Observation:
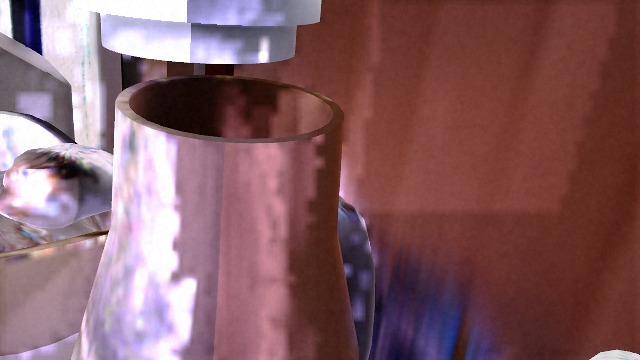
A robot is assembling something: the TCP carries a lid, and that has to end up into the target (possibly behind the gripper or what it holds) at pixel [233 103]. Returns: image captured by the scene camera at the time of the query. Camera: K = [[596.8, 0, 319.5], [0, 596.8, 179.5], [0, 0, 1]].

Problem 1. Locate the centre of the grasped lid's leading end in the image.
[201, 47]
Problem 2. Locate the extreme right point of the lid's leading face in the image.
[294, 52]
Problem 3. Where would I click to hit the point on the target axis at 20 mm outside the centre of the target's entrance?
[236, 47]
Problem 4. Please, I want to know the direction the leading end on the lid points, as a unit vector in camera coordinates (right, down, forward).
[-0.08, 0.94, 0.34]
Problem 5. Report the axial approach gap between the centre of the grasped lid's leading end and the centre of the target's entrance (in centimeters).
1.81
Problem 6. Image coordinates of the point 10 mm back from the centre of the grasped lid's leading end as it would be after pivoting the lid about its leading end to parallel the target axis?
[202, 18]
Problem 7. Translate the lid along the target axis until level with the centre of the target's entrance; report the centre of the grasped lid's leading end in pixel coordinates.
[200, 96]
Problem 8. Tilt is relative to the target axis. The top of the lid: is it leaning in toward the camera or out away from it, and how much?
Out away from the camera, 4 degrees
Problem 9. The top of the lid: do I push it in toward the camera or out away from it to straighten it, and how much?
In toward the camera, 4 degrees
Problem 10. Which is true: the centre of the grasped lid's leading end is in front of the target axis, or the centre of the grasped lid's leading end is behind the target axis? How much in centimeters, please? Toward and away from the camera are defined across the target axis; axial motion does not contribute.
0.61 cm behind
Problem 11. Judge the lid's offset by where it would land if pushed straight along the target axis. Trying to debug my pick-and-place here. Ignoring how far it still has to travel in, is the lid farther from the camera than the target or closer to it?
Farther
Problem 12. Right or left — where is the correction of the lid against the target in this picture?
Right
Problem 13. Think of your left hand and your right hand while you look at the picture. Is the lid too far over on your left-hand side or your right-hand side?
It's too far over on the left-hand side.
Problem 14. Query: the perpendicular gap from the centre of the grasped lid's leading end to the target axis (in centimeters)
1.34
